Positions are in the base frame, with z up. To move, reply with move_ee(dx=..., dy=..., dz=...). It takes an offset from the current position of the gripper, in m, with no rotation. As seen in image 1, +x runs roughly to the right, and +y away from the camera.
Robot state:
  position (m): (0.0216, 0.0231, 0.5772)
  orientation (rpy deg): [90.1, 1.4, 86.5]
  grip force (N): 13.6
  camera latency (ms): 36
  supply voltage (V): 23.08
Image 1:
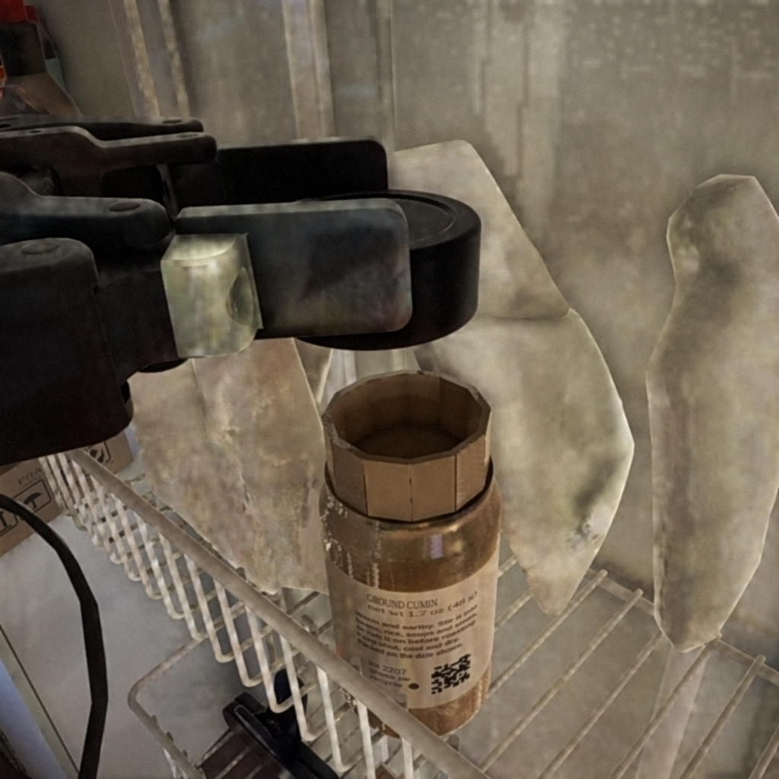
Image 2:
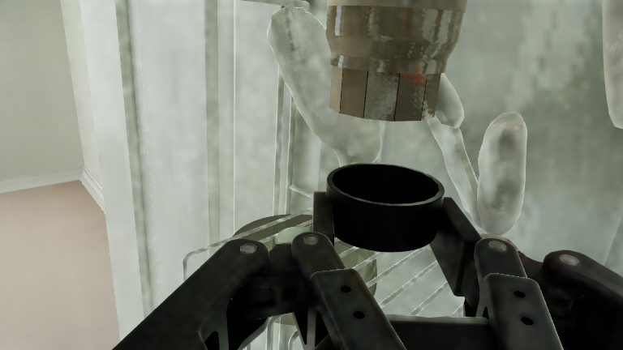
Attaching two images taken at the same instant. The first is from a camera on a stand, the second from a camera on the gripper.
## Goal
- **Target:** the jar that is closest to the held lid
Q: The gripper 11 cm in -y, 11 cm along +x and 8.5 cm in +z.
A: move_ee(dx=0.1100, dy=-0.1100, dz=0.0850)
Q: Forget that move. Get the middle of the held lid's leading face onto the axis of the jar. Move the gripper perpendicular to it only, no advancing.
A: move_ee(dx=0.0058, dy=-0.0037, dz=0.0000)
